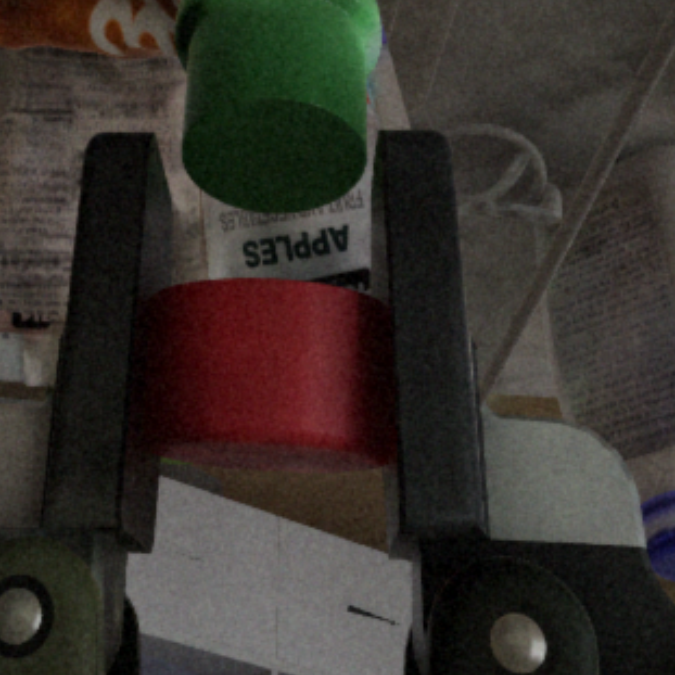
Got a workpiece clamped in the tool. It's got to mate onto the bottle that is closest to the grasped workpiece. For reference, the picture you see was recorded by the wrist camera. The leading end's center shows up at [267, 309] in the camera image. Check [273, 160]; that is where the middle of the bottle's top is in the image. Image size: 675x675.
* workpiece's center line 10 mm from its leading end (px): [264, 414]

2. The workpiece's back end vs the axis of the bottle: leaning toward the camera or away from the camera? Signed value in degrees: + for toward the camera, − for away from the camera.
-17

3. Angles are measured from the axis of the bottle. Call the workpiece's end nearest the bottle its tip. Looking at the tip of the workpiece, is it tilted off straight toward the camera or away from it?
Toward

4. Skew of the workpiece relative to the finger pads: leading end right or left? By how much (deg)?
1° right
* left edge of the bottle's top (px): [180, 156]
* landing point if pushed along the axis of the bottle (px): [272, 147]
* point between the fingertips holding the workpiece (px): [269, 169]

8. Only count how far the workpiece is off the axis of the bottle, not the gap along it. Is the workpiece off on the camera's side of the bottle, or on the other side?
the camera's side
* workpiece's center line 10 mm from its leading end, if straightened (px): [264, 404]
